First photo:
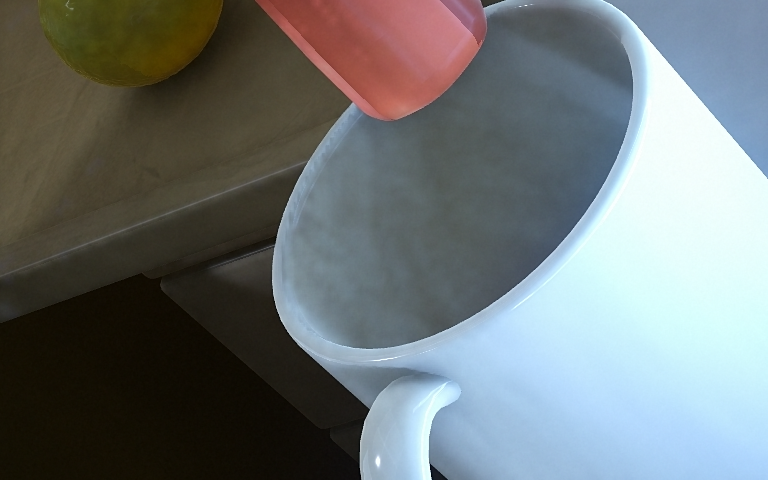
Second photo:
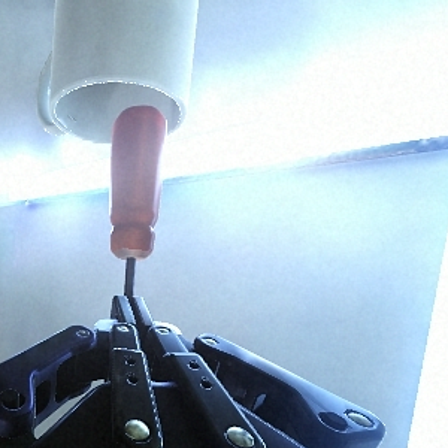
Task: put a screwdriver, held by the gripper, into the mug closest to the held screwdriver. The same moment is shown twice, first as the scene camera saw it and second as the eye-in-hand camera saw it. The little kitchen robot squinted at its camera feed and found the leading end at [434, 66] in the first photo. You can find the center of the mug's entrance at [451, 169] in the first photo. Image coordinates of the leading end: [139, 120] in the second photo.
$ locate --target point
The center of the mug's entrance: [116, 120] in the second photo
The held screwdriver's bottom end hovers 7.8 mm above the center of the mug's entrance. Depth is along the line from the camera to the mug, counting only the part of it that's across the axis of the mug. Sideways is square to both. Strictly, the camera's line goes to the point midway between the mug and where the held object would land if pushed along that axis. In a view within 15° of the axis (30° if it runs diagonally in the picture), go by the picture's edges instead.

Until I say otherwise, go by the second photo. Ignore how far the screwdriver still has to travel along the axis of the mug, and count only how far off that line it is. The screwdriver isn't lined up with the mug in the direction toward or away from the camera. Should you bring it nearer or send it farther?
Farther
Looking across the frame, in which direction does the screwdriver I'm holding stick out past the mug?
To the right.
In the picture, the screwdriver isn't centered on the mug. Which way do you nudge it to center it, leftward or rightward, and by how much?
Leftward, 15.2 mm
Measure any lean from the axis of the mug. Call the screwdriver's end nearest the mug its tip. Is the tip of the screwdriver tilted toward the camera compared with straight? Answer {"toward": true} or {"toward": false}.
{"toward": false}
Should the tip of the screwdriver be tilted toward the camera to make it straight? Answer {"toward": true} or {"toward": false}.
{"toward": true}
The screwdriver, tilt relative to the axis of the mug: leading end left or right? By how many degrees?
1° left
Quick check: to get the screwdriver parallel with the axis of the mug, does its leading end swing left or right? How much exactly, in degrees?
1° right
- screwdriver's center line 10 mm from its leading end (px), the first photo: [401, 33]
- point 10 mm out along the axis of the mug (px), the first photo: [421, 139]
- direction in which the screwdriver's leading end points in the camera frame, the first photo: [0.66, 0.63, 0.40]
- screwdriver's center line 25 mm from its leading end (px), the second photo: [137, 159]
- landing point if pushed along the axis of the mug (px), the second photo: [140, 107]
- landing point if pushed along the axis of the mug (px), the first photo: [456, 90]
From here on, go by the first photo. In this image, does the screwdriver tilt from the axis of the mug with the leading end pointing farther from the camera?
no
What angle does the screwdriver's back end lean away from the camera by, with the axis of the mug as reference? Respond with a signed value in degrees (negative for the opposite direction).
+11
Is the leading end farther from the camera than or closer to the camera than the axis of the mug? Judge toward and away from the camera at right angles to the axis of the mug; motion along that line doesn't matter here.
farther
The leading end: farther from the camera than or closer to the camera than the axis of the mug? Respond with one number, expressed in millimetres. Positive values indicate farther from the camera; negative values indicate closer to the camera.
+19.4
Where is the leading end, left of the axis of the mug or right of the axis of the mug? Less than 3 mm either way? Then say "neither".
right
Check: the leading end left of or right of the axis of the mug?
right
